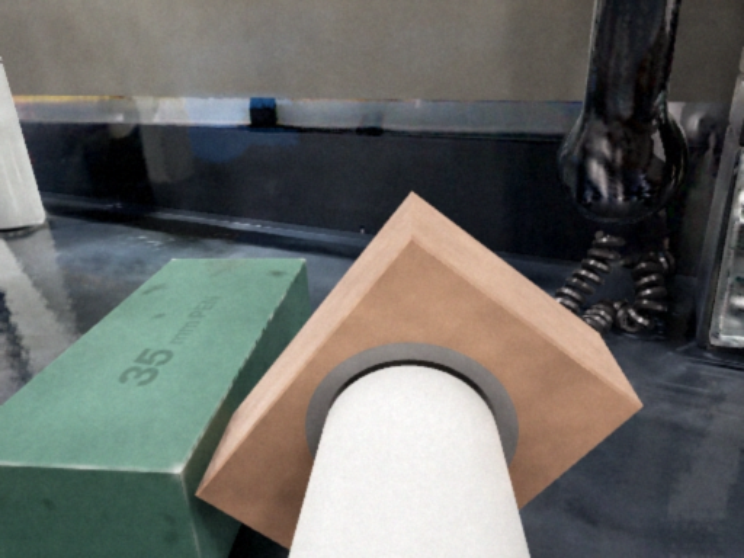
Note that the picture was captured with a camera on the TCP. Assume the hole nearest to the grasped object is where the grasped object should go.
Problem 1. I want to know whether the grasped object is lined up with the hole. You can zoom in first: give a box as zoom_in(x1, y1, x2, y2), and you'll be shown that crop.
zoom_in(180, 198, 540, 558)
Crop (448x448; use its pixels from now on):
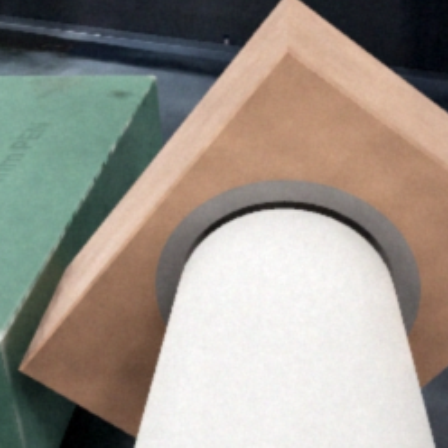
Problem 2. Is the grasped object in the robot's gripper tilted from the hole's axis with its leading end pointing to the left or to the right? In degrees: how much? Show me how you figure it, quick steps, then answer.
Leading end at [285, 305]
20 mm back along its center line: [284, 371]
If it were straight, that would be at [284, 381]
The difference has a component of 0.1 px to the right
At about 5.77 px/mm, that's 0.1 / 5.77 = 0.0 mm
Its rear end leans asin(0.0 / 20) = 0° that way
So: 0°
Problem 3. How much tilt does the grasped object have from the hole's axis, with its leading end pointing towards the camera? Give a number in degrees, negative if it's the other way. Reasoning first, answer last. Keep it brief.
If it were straight, the grasped object would be seen about 40° from end-on
It's seen about 34° from end-on
Its rear end leans 40 - 34 = 6° nearer to the camera, so its leading end points further from the camera
So: -6
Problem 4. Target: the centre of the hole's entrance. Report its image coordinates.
[286, 295]
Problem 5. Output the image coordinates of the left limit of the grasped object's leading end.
[178, 302]
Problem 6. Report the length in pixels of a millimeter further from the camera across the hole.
4.0
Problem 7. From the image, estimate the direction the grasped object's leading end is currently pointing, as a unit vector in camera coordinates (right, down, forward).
[0.07, -0.30, 0.95]
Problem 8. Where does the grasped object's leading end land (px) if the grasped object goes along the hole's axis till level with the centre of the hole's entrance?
[285, 297]
